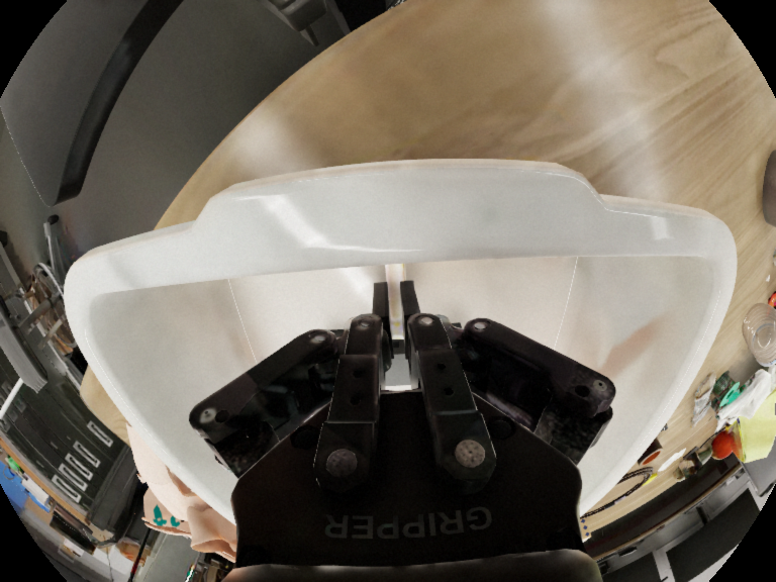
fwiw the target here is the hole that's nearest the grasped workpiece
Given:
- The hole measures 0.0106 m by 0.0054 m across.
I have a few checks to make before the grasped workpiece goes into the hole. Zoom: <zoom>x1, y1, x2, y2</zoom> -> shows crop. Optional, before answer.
<zoom>340, 260, 450, 370</zoom>
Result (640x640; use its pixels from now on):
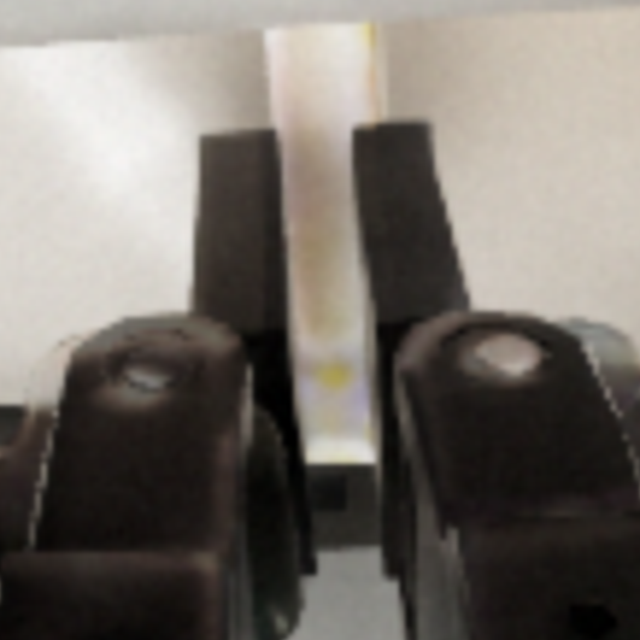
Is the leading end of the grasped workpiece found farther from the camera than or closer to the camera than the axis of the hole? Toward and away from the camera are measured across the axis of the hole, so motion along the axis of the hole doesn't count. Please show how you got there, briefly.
Leading end at x=352, y=453, hole at x=290, y=496
Gap along the axis ≈ 3.0 mm
Pushed straight in, it lands at x=353, y=478
Its miss has a component of 12.4 px farther from the camera
Scale that way ≈ 6.47 px/mm
Offset = 12.4 / 6.47 = 1.9 mm
Answer: farther
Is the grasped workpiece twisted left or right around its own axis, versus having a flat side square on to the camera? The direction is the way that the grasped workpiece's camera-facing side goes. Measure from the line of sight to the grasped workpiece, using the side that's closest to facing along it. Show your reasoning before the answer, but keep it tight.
Across its leading end, its midline runs from x=303, y=451 to x=401, y=456
Square to the camera, that would run from x=302, y=457 to x=402, y=449
So it's rolled about 13° left
Answer: left
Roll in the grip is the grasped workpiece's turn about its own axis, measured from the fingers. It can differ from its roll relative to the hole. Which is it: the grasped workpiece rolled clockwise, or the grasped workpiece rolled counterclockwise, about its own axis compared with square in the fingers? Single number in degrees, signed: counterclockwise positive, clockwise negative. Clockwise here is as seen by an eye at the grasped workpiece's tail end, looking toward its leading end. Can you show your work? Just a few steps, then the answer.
Across its leading end, its midline runs from x=303, y=451 to x=401, y=456
Square in the fingers, that would run from x=302, y=457 to x=402, y=450
So it's rolled about 12° clockwise
Answer: -12
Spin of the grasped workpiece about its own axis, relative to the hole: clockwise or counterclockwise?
clockwise
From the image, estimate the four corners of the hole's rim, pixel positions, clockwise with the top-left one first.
x=236, y=481, x=346, y=475, x=347, y=511, x=233, y=516
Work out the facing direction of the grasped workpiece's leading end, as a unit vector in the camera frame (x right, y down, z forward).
[0.08, 0.89, 0.45]
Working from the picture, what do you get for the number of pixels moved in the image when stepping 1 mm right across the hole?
10.6
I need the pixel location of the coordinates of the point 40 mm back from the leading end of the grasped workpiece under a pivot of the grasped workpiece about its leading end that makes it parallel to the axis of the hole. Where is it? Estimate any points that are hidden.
x=322, y=67
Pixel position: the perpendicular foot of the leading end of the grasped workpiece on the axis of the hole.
x=288, y=471
